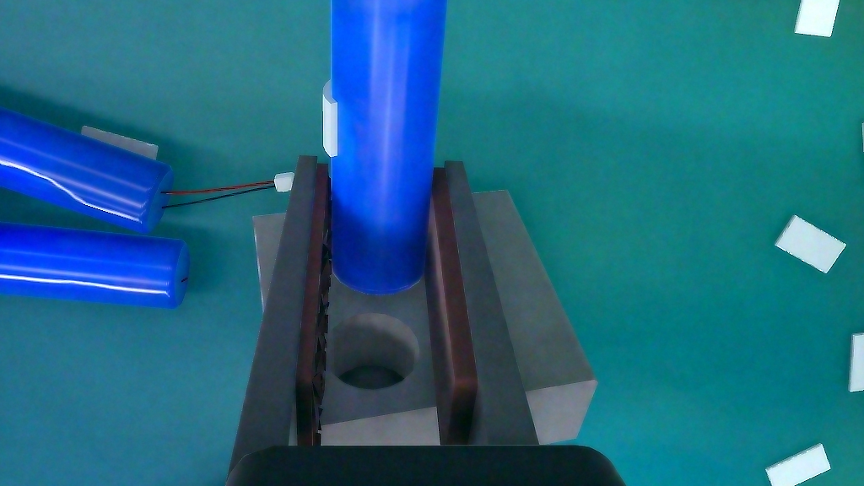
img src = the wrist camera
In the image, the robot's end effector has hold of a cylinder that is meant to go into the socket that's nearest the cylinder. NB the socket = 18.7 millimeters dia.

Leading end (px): (378, 269)
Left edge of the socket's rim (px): (323, 348)
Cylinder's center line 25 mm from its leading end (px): (383, 155)
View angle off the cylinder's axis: 53.1°
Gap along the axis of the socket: 13 mm
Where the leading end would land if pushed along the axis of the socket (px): (377, 312)
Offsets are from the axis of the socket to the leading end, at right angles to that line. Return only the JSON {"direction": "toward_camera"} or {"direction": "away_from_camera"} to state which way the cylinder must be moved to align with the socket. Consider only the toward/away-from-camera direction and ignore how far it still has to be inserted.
{"direction": "toward_camera"}
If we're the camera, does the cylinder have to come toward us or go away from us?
toward us
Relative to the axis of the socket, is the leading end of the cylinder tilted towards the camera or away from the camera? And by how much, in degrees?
9.8° towards
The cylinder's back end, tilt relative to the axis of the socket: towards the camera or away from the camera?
Away
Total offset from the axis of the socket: 10 mm
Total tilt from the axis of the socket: 9.8°
